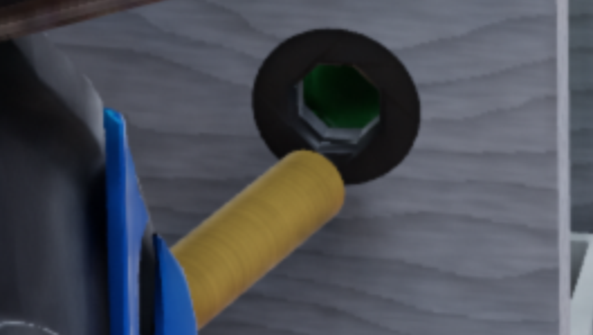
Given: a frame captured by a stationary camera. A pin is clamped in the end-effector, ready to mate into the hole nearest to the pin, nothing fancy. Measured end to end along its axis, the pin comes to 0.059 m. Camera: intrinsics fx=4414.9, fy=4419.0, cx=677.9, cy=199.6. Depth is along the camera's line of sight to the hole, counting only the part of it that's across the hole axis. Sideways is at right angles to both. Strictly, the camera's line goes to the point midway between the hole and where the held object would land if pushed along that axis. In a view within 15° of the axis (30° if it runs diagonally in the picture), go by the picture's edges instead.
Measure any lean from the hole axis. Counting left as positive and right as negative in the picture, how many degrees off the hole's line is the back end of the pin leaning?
14°
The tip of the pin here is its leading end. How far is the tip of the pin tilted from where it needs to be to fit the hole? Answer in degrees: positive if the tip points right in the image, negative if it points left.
+14°
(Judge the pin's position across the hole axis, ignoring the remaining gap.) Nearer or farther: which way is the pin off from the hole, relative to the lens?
Farther
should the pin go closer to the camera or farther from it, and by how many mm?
closer to the camera, 4.5 mm
